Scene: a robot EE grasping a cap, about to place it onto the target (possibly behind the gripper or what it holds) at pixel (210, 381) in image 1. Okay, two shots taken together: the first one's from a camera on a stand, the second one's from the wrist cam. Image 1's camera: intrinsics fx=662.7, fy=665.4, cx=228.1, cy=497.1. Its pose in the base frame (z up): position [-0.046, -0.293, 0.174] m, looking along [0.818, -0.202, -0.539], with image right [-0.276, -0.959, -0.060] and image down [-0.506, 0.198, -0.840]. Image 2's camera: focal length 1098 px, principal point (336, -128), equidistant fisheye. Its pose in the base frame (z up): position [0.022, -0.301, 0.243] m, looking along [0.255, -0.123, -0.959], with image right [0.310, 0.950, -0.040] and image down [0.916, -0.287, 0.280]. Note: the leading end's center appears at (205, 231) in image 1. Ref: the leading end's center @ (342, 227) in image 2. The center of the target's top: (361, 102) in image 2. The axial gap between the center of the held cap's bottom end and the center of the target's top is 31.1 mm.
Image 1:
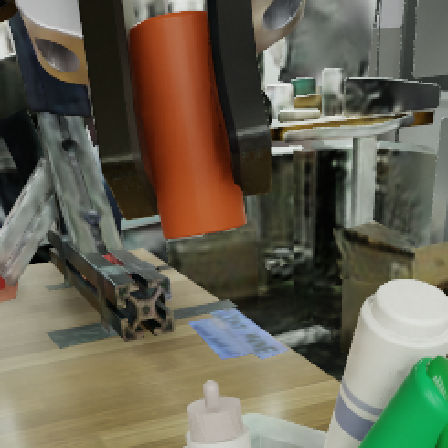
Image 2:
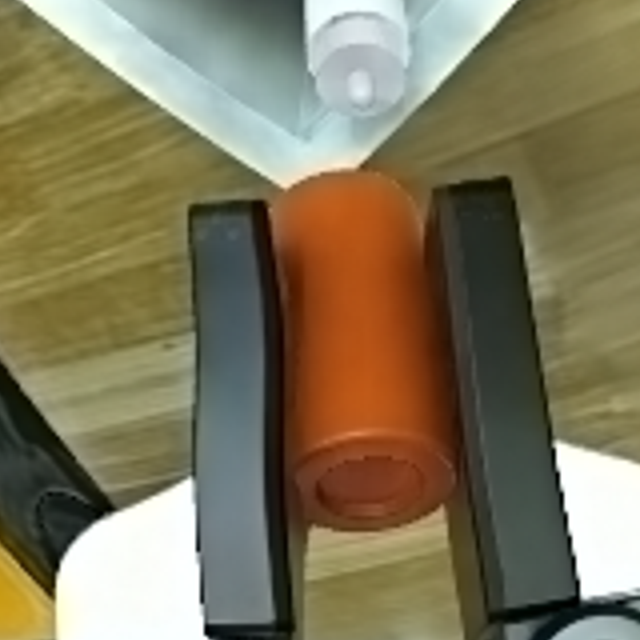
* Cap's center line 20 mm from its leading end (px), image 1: (185, 110)
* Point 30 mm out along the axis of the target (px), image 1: (198, 235)
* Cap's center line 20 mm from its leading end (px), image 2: (357, 372)
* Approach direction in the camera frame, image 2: [0.04, -0.28, 0.96]
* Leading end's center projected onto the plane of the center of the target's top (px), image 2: (350, 88)
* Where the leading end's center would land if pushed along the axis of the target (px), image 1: (216, 385)
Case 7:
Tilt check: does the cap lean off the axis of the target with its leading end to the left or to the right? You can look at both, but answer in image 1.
Right
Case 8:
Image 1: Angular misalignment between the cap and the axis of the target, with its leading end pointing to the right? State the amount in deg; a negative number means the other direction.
5
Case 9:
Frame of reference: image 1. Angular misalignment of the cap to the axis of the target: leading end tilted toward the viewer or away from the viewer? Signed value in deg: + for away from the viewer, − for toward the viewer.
-7
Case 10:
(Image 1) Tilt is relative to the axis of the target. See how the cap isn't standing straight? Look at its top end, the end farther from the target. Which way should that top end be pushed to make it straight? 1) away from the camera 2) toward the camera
2
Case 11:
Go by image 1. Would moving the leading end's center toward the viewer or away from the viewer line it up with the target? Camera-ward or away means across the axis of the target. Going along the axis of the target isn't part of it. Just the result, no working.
Away
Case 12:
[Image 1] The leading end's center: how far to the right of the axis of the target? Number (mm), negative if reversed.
1.2
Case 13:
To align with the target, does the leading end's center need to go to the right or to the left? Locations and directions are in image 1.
Left
